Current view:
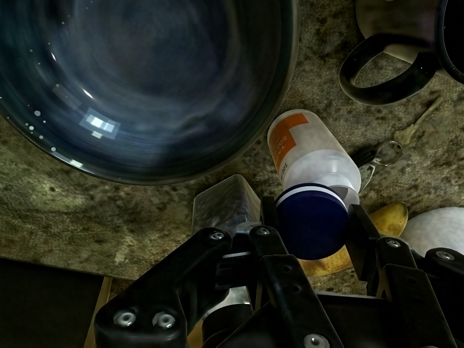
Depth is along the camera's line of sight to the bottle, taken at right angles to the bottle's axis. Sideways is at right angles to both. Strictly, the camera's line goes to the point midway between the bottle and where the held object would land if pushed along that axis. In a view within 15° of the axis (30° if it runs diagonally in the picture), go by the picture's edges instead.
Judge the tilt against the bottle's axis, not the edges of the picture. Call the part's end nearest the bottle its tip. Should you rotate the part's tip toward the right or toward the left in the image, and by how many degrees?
Toward the left, 4°
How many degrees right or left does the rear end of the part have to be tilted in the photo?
4° right.
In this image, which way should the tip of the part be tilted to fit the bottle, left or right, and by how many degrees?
Left, 4 degrees
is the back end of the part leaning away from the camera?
no
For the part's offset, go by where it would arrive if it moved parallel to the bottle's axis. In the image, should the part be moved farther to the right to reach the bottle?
Yes
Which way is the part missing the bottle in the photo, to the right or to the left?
It's missing it to the left.
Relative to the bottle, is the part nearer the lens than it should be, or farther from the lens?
Nearer
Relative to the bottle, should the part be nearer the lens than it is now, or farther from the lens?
Farther
